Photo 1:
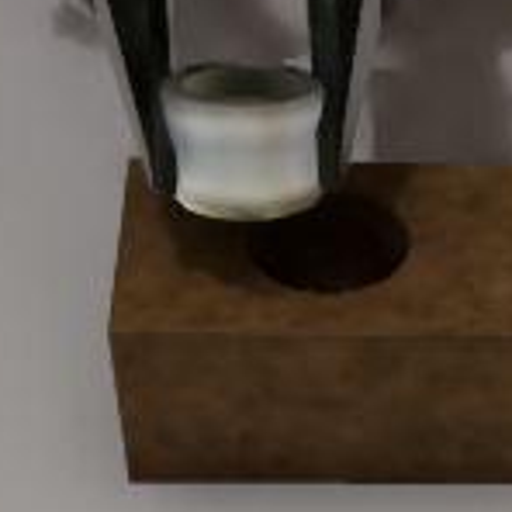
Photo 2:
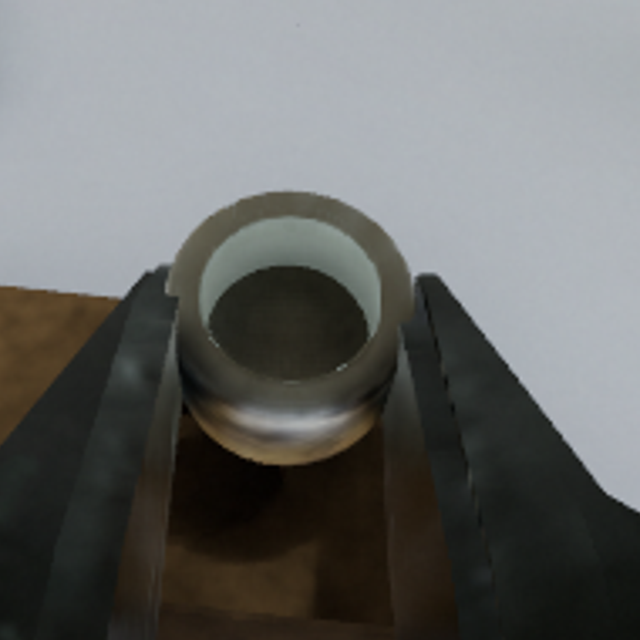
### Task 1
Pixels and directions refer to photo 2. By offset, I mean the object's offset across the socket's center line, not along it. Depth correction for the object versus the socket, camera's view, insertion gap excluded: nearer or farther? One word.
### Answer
nearer
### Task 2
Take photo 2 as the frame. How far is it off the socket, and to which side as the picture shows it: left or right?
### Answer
7 mm to the right
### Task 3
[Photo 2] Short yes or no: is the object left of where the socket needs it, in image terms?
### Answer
No
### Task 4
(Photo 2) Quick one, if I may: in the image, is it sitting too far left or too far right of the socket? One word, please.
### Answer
right
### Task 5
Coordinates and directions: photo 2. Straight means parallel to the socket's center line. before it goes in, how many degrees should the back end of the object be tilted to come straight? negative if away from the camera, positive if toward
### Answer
-19°
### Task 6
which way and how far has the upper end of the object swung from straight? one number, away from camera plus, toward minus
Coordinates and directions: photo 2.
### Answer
-19°
